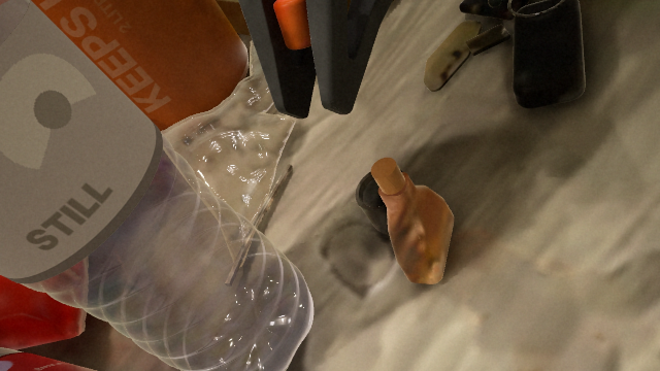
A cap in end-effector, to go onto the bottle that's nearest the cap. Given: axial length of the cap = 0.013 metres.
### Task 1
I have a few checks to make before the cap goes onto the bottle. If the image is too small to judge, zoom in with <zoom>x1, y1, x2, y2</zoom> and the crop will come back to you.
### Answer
<zoom>240, 0, 500, 260</zoom>
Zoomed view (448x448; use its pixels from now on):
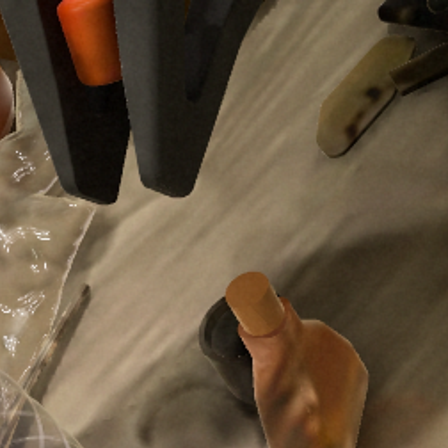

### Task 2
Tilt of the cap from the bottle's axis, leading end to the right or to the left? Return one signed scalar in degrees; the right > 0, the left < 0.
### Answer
-13

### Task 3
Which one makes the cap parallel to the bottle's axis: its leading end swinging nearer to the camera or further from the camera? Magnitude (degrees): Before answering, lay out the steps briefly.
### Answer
If it were straight, the cap would be seen about 63° from end-on
It's seen about 75° from end-on
Its rear end leans 75 - 63 = 12° further from the camera, so its leading end points nearer to the camera
=> further, 12°

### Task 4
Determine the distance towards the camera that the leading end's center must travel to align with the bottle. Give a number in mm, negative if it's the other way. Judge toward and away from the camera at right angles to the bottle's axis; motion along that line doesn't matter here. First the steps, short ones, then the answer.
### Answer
Leading end at (116, 72), bottle at (246, 289)
Gap along the axis ≈ 50.3 mm
Pushed straight on, it lands at (232, 264)
Its miss has a component of 29.1 px further from the camera
Scale that way ≈ 3.33 px/mm
Offset = 29.1 / 3.33 = 8.7 mm
=> +8.7

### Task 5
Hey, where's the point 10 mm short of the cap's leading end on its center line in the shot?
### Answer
(96, 14)

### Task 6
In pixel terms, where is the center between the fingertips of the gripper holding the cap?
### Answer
(127, 195)

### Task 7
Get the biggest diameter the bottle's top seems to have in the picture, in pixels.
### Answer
47 px

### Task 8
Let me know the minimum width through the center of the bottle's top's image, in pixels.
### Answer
32 px

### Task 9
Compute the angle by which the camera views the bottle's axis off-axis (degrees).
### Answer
46°

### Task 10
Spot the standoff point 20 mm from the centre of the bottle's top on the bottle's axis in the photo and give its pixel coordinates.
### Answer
(205, 221)

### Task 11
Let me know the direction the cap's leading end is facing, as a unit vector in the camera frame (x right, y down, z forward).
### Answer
[0.29, 0.81, 0.51]
